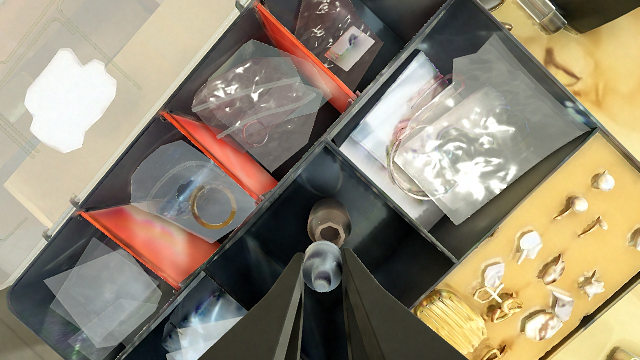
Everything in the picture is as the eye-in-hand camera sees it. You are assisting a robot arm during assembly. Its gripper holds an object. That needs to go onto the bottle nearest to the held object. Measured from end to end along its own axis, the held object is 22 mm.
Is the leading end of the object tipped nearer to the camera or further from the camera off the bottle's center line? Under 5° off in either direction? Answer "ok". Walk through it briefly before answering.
If it were straight, the object would be seen about 22° from end-on
It's seen about 22° from end-on
Its back end leans 22 - 22 = 0°
Answer: ok
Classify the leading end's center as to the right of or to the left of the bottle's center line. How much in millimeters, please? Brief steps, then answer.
Leading end at [323, 259], bottle at [329, 236]
Gap along the axis ≈ 2.6 mm
Pushed straight on, it lands at [323, 257]
Its miss has a component of 5.2 px to the left
Scale that way ≈ 2.33 px/mm
Offset = 5.2 / 2.33 = 2.2 mm
Answer: 2.2 mm left
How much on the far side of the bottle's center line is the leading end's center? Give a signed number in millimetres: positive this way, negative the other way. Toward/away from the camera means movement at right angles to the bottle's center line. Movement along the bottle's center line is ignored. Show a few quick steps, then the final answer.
Leading end at [323, 259], bottle at [329, 236]
Gap along the axis ≈ 2.6 mm
Pushed straight on, it lands at [323, 257]
Its miss has a component of 20.6 px further from the camera
Scale that way ≈ 2.26 px/mm
Offset = 20.6 / 2.26 = 9.1 mm
Answer: 9.1
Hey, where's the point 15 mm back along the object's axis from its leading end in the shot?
[322, 275]
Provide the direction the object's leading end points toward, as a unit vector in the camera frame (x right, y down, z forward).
[0.04, -0.09, 1.00]
